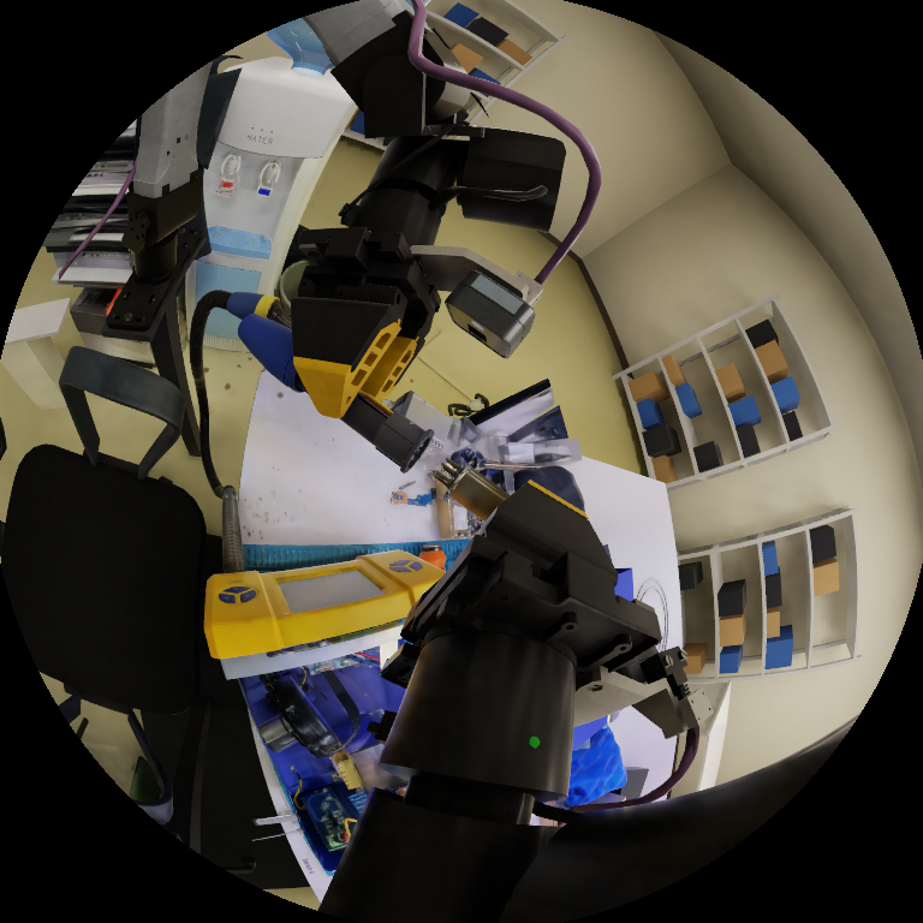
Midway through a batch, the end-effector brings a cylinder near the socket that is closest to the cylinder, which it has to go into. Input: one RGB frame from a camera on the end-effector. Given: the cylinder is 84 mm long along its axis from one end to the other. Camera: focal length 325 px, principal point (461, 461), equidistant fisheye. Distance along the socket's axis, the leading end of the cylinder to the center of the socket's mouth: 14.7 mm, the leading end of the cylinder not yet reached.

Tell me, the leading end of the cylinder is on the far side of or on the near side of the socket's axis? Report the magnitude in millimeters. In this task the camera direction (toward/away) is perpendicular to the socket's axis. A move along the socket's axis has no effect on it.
Can't tell exactly from this view: somewhere between 13.0 mm to the near side and 7.0 mm to the far side. I'd look again from closer, or from another side.

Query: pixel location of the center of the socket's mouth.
(419, 452)

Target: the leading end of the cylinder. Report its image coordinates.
(440, 466)

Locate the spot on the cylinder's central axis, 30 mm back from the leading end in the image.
(482, 498)

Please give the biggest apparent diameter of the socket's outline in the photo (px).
37 px

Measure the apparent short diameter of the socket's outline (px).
5 px

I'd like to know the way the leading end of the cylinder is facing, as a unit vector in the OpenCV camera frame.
[-0.80, -0.58, 0.13]

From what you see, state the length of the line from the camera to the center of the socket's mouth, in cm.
18.7 cm

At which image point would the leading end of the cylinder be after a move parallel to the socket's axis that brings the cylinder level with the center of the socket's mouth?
(420, 452)

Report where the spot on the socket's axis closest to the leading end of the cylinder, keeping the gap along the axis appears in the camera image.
(440, 467)

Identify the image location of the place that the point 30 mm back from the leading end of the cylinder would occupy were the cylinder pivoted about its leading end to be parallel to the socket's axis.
(483, 497)
